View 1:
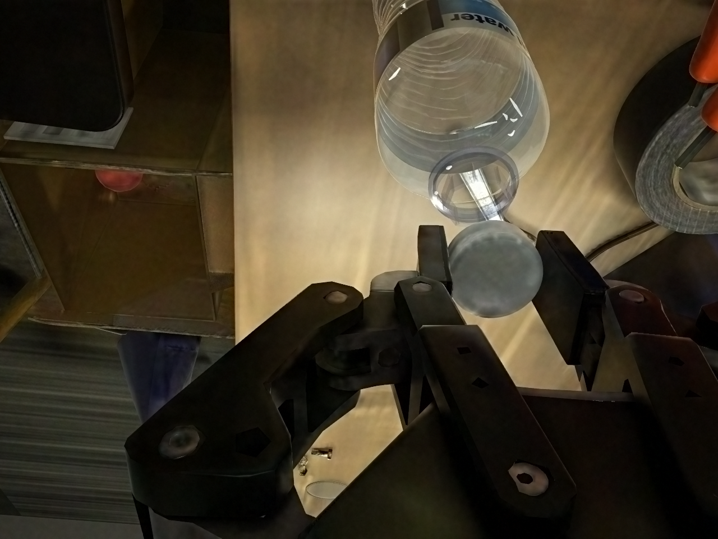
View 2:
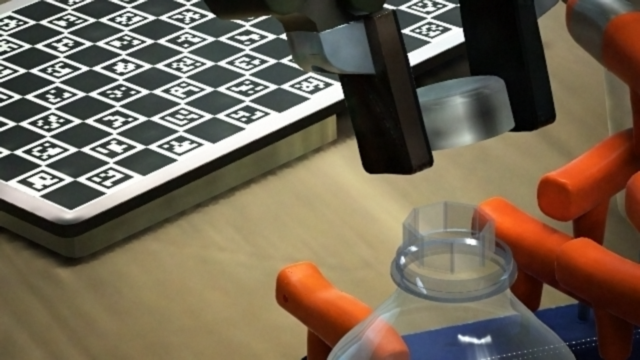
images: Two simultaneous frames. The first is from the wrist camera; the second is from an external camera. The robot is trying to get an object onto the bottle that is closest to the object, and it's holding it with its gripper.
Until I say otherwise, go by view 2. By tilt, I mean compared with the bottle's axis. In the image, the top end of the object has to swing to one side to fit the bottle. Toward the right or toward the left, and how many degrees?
Toward the right, 13°
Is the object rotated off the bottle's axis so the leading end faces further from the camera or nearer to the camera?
nearer
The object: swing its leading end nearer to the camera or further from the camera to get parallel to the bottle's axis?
further
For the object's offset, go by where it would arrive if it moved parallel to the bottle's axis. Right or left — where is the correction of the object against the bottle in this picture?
Left
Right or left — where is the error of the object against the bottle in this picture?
Right
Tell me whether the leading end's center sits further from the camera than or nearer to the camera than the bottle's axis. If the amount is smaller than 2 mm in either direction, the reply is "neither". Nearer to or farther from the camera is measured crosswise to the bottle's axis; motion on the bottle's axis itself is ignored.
neither
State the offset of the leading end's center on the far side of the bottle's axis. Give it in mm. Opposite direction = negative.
-1.5
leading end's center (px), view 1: [488, 262]
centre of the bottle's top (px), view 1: [477, 204]
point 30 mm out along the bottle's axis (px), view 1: [490, 274]
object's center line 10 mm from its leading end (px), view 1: [494, 278]
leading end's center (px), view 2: [458, 136]
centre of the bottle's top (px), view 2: [449, 221]
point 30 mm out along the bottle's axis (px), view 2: [449, 105]
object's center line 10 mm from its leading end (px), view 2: [449, 94]
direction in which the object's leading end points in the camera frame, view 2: [0.22, 0.96, 0.17]
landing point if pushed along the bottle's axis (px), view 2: [458, 224]
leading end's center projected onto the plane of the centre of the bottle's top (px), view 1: [478, 210]
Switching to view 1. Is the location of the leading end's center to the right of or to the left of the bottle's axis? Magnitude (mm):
0.0 mm
